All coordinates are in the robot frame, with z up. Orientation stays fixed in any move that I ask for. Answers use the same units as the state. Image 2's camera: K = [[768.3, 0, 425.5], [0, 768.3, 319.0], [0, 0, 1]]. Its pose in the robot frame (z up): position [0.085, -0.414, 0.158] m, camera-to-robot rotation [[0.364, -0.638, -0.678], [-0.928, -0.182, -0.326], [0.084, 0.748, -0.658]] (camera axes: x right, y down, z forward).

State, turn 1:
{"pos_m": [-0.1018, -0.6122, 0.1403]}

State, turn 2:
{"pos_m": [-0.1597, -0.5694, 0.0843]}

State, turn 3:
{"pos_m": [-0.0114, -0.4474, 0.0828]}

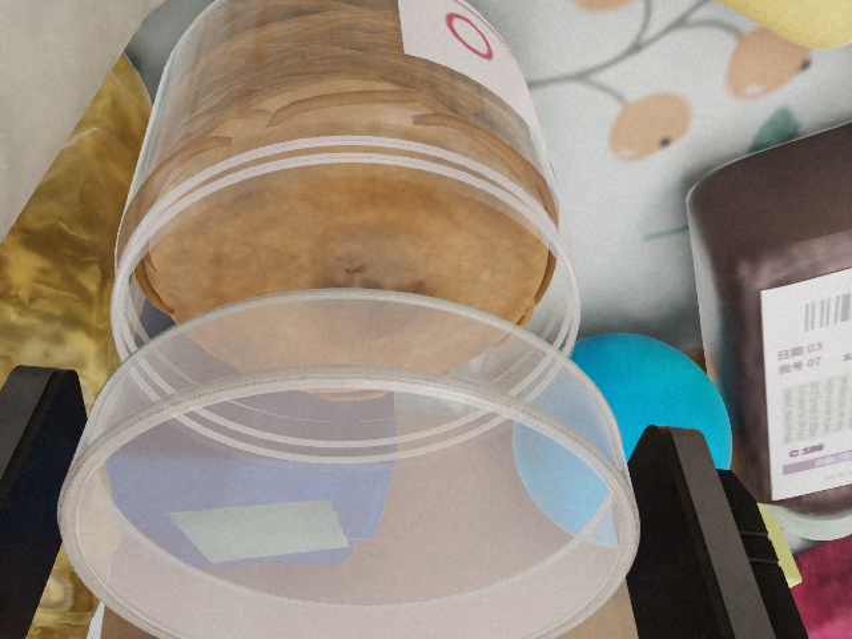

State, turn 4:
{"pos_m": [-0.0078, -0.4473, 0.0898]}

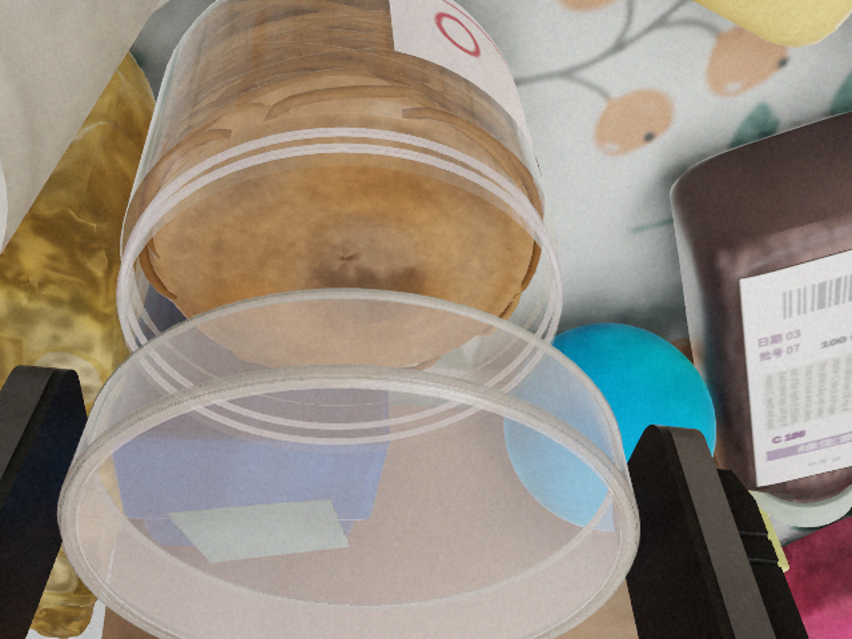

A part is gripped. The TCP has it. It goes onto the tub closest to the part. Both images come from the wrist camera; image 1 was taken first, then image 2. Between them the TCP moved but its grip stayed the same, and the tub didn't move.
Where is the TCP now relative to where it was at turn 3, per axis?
[0.0036, 0.0001, 0.0070]
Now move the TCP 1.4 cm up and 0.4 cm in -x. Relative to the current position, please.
[-0.0040, 0.0000, 0.0140]
